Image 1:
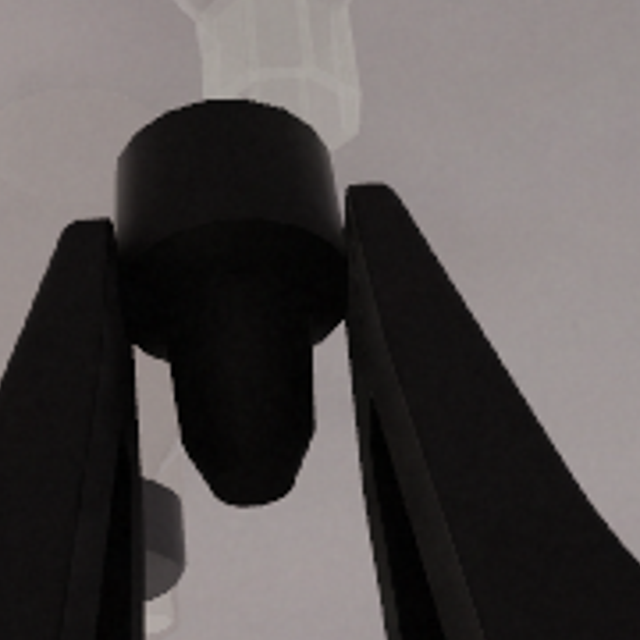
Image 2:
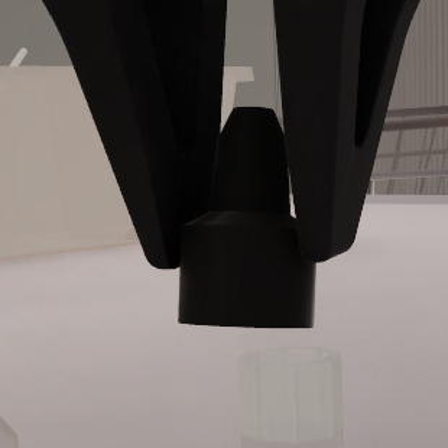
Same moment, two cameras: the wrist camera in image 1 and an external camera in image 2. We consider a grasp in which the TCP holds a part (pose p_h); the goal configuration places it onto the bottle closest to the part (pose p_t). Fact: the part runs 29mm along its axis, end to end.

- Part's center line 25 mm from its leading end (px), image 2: (250, 140)
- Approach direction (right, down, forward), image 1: [-0.13, -0.80, 0.58]
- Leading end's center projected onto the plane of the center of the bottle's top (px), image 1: (221, 140)
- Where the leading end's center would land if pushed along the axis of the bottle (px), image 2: (246, 356)
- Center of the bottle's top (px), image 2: (288, 355)
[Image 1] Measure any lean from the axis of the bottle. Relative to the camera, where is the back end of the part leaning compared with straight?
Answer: Toward the camera
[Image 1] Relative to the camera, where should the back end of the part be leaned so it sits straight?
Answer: Away from the camera
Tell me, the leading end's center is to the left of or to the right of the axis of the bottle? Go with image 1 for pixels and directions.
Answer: Left
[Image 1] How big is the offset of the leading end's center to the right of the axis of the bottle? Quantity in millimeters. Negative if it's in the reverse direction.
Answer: -5.4
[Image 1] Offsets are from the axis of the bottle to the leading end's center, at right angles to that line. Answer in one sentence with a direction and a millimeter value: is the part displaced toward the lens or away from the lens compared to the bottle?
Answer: It is displaced 2.0 mm away from the lens.
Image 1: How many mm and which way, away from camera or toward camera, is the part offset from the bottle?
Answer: 2.0 mm away from the camera.
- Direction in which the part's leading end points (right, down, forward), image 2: [-0.02, 1.00, 0.02]
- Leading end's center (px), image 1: (224, 180)
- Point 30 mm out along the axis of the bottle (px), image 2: (283, 132)
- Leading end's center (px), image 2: (245, 325)
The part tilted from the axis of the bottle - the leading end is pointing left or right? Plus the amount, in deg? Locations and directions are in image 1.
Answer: Left, 0.4 deg
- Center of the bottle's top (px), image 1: (282, 120)
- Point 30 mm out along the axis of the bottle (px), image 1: (320, 448)
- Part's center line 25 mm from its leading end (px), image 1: (244, 433)
